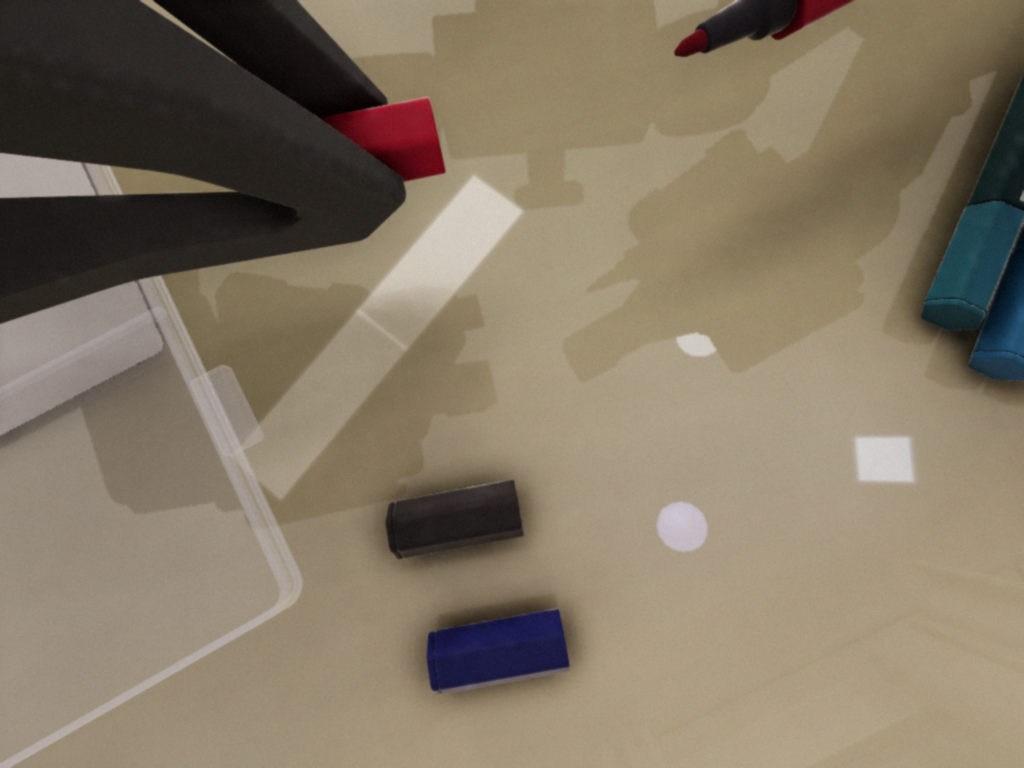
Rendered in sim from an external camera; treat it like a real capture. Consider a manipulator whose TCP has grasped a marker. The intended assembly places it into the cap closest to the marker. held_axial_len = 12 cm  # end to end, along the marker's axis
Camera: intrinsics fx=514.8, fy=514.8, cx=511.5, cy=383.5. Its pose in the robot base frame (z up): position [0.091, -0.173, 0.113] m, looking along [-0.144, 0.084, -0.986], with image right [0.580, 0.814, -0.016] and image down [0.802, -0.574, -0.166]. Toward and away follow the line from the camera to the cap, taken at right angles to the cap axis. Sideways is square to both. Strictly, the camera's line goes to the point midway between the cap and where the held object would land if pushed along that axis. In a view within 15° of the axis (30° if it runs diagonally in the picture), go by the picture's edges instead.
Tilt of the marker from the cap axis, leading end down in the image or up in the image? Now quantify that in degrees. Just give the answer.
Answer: down, 14 degrees

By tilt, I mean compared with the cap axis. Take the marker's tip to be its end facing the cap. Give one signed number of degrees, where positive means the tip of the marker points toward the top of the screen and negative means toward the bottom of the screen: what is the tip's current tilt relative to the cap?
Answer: -14

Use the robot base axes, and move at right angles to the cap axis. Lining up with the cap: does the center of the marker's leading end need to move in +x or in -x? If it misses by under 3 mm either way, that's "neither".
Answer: neither

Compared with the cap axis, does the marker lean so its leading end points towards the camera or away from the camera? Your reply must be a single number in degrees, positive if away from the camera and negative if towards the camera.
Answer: -9

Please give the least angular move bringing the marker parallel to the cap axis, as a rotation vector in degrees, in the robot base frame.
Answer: [-1, 0, -17]

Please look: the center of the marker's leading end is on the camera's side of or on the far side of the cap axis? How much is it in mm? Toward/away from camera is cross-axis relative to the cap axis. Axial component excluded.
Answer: Unclear from this view: somewhere between 18.0 mm to the camera's side and 3.0 mm to the far side. A closer look or another angle would help.

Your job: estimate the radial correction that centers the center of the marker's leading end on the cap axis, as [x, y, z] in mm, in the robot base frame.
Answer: [0.1, -0.2, -7.0]

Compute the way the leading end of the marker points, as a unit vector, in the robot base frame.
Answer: [-0.10, -0.99, 0.00]

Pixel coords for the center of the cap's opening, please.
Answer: [437, 135]

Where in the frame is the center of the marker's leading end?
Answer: [674, 53]

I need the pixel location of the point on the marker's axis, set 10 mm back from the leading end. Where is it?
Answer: [733, 22]

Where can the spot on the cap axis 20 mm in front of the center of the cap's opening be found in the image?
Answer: [565, 109]

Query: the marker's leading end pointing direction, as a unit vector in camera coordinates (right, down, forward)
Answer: [-0.87, 0.49, -0.07]

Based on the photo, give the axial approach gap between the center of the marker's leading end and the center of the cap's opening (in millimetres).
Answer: 35.3 mm

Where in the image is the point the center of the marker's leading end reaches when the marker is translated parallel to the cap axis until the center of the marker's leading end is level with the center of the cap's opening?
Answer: [430, 101]

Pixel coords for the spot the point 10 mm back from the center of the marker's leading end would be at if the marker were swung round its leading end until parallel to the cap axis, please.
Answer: [741, 40]
